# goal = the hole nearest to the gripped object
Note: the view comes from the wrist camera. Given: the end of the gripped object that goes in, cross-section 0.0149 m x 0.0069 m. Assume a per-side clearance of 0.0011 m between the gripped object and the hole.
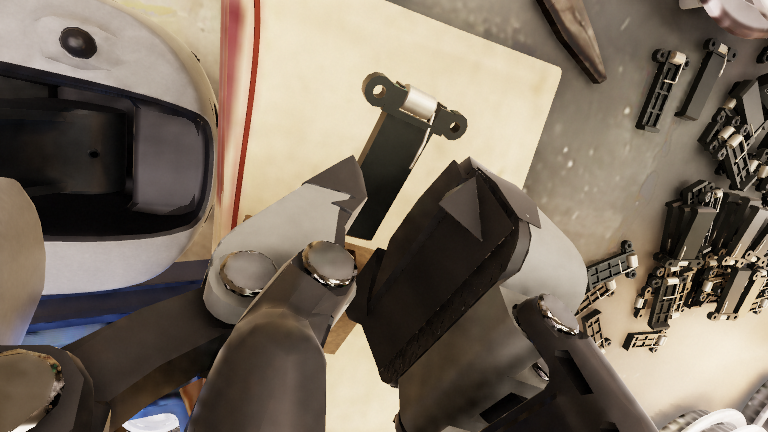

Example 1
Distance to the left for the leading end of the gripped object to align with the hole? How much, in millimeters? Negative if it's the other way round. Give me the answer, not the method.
0.3
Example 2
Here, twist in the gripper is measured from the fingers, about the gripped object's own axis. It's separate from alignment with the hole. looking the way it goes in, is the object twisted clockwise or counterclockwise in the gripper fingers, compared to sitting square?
counterclockwise
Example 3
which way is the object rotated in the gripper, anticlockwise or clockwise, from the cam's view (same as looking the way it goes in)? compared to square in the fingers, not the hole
anticlockwise
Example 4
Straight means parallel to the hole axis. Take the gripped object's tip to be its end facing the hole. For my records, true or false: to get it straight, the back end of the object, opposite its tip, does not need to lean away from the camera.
True
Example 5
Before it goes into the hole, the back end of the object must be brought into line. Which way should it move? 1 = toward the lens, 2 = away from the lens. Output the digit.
1
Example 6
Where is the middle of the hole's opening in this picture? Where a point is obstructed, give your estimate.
x=333, y=253
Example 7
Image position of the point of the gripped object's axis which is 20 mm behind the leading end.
x=374, y=181
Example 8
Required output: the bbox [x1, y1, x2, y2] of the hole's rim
[308, 238, 357, 269]
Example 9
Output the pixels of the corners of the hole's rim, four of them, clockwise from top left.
x=309, y=238, x=355, y=250, x=357, y=269, x=308, y=257
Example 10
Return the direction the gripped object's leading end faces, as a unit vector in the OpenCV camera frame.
[-0.45, 0.78, 0.43]
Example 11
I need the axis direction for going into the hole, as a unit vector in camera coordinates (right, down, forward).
[-0.46, 0.73, 0.50]
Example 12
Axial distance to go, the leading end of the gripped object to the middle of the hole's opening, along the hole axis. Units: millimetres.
10.2 mm
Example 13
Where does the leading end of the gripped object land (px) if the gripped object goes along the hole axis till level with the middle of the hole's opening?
x=334, y=254
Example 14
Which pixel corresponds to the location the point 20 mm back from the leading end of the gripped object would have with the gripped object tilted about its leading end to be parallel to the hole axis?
x=374, y=184
